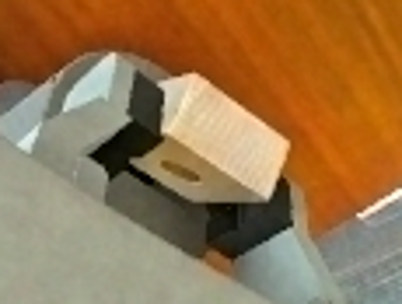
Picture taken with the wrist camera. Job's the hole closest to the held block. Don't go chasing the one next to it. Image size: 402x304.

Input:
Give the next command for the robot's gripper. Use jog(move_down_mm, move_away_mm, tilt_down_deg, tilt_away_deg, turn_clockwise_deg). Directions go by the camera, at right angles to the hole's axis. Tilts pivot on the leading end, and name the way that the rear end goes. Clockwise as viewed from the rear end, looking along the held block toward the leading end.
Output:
jog(0.4, 2.1, -12, 17, 1)
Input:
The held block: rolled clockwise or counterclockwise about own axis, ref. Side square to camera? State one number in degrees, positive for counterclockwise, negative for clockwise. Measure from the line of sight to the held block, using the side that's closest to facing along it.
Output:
-35.7
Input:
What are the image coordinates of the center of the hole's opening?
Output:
(146, 155)
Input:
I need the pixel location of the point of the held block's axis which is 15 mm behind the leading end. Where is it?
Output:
(193, 143)
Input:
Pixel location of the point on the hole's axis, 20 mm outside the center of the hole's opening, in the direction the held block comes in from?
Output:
(201, 125)
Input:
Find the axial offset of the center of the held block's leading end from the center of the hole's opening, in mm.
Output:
6.9
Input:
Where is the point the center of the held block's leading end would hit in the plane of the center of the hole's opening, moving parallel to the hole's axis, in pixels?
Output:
(140, 157)
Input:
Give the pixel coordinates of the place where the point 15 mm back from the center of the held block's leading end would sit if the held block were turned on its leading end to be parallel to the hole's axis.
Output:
(201, 124)
